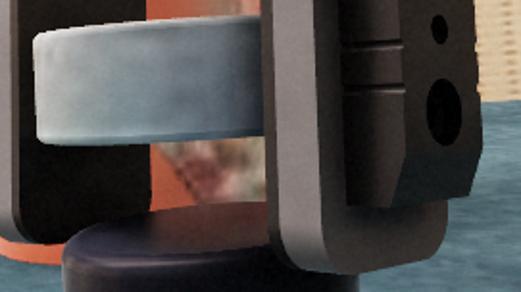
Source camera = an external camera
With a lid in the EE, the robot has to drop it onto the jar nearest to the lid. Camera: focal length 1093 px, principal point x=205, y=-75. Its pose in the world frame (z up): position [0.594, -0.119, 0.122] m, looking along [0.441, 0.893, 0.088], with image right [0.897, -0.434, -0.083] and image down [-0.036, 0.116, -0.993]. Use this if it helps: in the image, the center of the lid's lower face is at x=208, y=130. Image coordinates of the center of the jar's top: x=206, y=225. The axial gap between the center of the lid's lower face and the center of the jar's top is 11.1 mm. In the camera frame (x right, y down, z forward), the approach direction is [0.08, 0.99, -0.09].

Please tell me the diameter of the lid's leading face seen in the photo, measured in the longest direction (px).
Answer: 343 px
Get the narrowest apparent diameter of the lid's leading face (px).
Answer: 18 px
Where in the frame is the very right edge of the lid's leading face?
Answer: x=377, y=119
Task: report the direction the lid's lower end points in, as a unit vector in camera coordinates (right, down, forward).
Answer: [0.06, 0.99, -0.13]
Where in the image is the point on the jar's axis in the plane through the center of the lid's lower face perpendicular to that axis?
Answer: x=199, y=130
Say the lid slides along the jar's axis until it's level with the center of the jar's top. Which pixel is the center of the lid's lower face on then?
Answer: x=216, y=225
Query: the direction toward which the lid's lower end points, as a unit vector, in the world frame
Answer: [-0.04, -0.03, -1.00]
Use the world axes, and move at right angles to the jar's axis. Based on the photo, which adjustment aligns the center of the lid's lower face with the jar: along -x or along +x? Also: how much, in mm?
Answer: -x, 0.6 mm
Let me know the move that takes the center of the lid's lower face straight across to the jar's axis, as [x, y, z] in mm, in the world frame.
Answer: [-0.6, 1.4, 0.0]
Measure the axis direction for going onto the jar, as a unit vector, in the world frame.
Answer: [0.00, 0.00, -1.00]
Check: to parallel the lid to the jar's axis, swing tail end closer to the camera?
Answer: yes
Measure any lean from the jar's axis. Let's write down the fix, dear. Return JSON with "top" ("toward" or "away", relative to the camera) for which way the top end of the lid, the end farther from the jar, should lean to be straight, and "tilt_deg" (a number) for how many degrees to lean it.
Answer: {"top": "toward", "tilt_deg": 3}
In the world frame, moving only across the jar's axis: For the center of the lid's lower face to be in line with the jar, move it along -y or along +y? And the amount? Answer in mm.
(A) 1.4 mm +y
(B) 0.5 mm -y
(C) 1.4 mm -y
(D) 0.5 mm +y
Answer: A
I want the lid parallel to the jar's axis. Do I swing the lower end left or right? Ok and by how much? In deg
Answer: right, 1 deg
